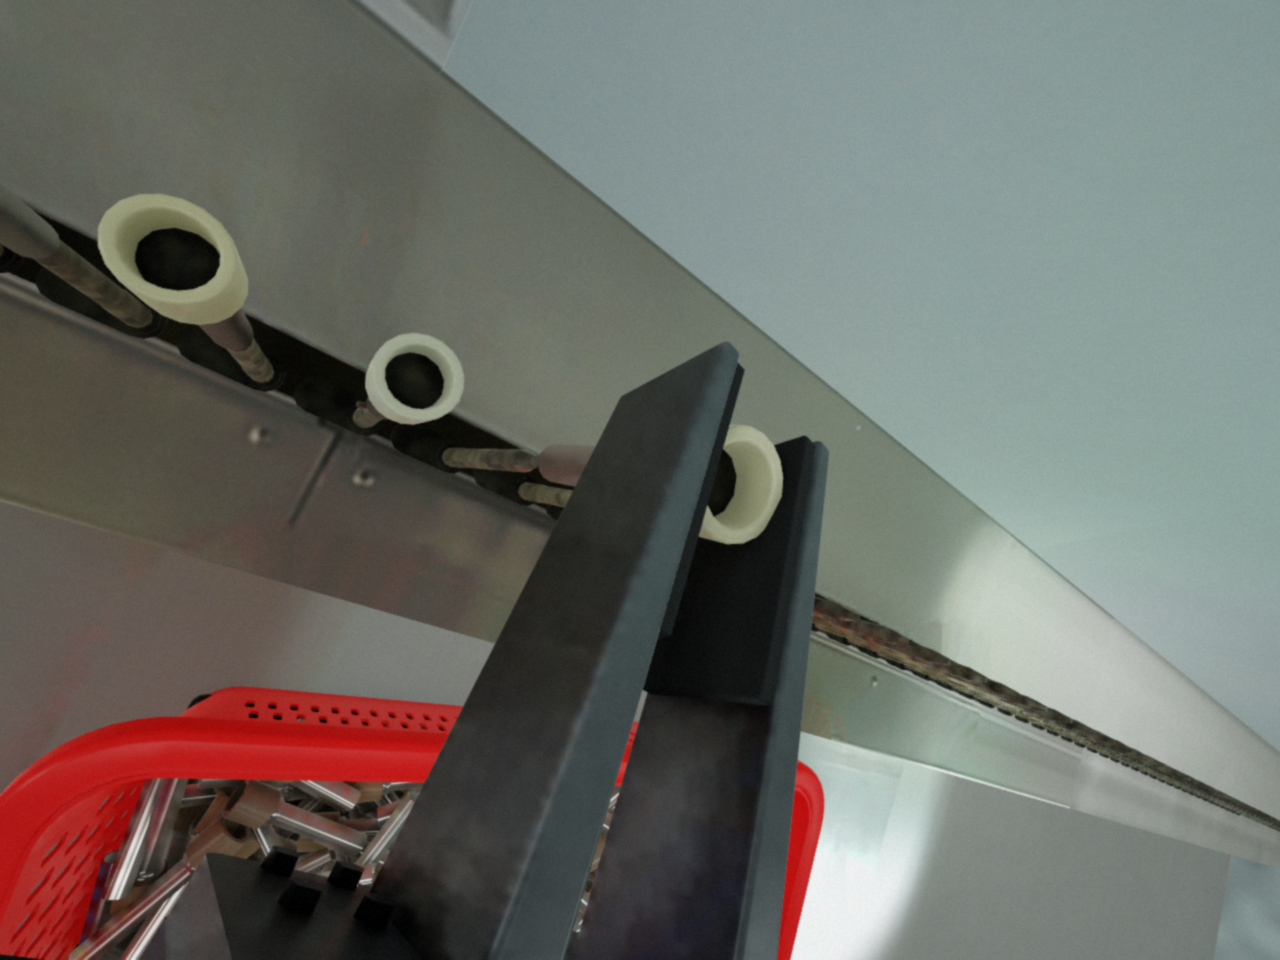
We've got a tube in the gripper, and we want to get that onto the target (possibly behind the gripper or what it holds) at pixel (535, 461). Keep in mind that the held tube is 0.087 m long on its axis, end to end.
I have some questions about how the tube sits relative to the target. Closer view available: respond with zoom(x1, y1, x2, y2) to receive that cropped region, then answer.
zoom(490, 390, 610, 510)
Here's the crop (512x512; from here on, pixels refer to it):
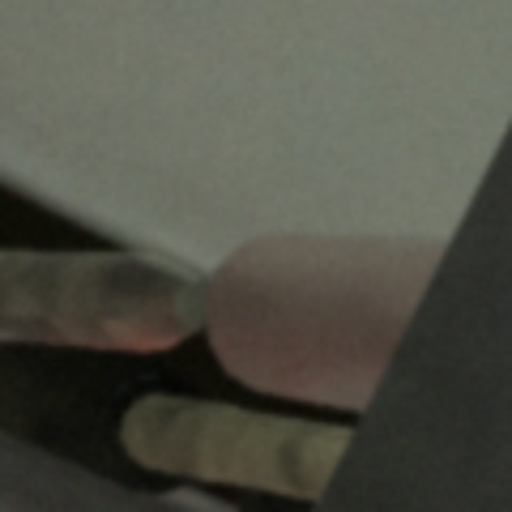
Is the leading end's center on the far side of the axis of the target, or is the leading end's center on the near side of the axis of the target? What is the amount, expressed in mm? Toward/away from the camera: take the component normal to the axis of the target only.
Near side, 3.8 mm
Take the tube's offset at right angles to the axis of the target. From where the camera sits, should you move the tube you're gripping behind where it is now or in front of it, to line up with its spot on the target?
Behind
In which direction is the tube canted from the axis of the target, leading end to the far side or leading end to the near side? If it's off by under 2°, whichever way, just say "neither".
neither
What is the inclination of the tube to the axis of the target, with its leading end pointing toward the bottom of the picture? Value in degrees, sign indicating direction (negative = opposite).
-1
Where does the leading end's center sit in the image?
x=282, y=313
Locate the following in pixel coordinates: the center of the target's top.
x=195, y=304
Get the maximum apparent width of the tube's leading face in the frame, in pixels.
164 px
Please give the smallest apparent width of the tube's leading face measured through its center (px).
151 px
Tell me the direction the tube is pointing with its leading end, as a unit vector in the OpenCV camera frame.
[-0.52, -0.07, 0.85]
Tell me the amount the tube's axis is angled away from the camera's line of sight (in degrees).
22°
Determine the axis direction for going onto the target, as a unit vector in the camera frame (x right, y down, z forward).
[-0.51, -0.05, 0.86]
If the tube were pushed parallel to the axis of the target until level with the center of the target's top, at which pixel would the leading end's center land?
x=153, y=306
